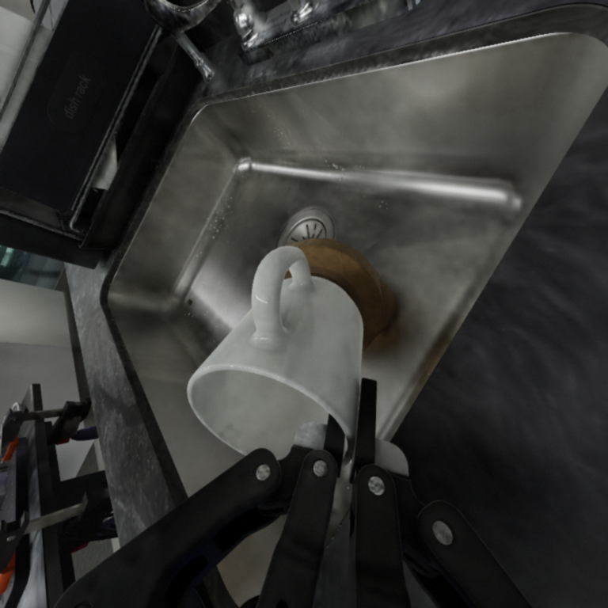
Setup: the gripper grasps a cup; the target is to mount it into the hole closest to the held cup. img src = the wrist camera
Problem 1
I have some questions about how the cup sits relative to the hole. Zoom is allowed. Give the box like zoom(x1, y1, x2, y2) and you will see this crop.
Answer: zoom(100, 150, 430, 480)
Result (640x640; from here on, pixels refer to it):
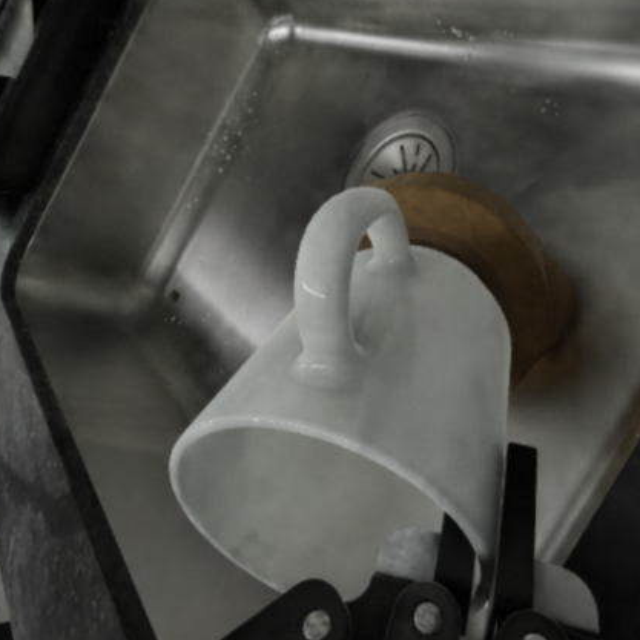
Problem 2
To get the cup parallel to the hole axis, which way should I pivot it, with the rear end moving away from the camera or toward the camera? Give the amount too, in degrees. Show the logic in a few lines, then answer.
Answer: If it were straight, the cup would be seen about 32° from end-on
It's seen about 38° from end-on
Its rear end leans 38 - 32 = 6° away from the camera, so its leading end points toward the camera
=> Toward, 6°
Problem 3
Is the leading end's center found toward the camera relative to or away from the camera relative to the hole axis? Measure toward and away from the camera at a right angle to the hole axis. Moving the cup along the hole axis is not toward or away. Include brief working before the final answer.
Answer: Leading end at [414, 318], hole at [414, 315]
Gap along the axis ≈ 32.6 mm
Pushed straight in, it lands at [429, 283]
Its miss has a component of 34.6 px toward the camera
Scale that way ≈ 1.88 px/mm
Offset = 34.6 / 1.88 = 18.4 mm
=> Toward
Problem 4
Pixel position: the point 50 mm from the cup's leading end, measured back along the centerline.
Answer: [374, 413]
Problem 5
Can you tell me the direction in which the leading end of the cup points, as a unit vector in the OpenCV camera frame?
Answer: [0.27, -0.54, 0.80]
